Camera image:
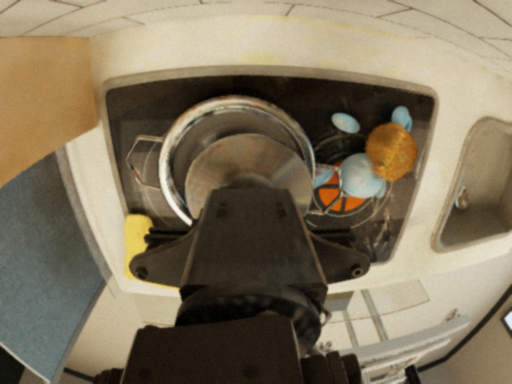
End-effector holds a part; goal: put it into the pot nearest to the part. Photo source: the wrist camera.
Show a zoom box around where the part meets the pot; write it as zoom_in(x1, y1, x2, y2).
zoom_in(120, 20, 410, 310)
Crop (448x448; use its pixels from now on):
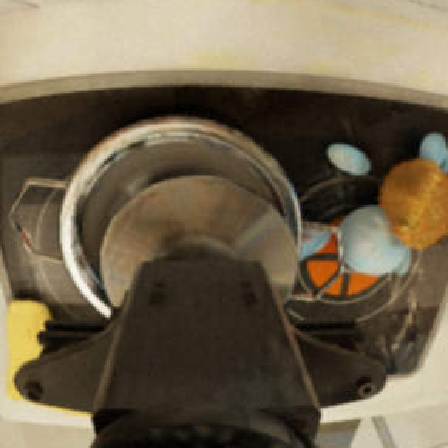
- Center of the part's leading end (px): (198, 272)
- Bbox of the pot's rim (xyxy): [73, 136, 285, 329]
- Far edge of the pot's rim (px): (176, 330)
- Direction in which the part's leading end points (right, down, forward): [-0.03, -0.49, 0.87]
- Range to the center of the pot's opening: 15.5 cm
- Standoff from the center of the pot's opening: 3.4 mm
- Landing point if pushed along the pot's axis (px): (198, 268)
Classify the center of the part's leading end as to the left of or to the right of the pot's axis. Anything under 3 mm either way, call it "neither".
Right
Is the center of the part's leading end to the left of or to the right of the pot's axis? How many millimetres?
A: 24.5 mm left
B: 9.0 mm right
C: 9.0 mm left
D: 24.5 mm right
B
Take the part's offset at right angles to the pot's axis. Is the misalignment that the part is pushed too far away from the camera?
Yes
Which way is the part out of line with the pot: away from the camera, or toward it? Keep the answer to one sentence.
It is out of line away from the camera.
